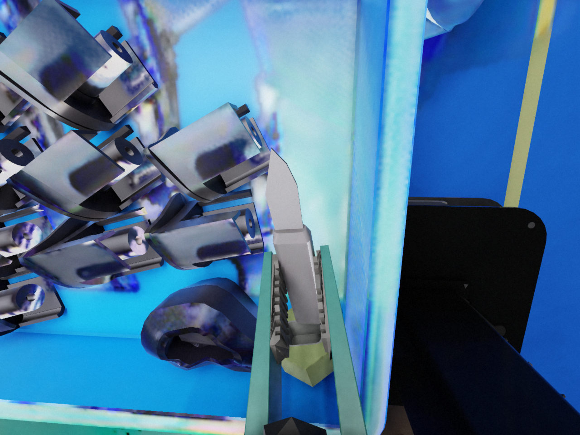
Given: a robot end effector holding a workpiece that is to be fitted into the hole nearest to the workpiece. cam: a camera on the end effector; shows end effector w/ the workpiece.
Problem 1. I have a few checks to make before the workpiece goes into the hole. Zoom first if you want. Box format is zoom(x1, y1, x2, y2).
zoom(230, 240, 380, 390)
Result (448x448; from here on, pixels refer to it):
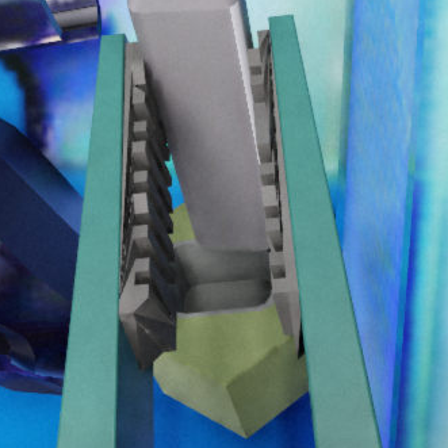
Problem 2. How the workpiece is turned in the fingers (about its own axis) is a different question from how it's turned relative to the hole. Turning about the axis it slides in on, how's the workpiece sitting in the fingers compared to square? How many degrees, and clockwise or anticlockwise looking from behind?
6 degrees clockwise
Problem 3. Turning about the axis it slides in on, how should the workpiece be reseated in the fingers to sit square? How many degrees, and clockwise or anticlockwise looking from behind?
6 degrees anticlockwise
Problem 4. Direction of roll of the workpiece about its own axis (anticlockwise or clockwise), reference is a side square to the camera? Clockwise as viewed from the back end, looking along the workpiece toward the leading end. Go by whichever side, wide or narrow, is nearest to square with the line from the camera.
clockwise
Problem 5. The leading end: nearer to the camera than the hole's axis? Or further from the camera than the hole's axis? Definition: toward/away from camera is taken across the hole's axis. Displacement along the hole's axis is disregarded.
further
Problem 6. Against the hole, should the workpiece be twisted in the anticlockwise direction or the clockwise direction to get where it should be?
anticlockwise
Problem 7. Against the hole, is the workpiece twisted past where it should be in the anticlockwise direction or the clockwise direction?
clockwise
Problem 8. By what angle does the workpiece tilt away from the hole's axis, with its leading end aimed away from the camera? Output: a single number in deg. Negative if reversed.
-5
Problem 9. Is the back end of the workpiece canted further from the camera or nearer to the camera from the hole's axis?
further
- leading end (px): (240,233)
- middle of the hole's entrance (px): (218,274)
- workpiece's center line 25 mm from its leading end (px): (224,162)
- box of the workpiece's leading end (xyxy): [203, 213, 277, 253]
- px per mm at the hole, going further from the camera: 4.7
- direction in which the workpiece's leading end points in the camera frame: [0.17, 0.77, 0.62]
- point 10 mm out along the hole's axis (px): (211,253)
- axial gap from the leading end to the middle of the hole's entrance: 4.1 mm
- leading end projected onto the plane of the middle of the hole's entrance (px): (243,241)
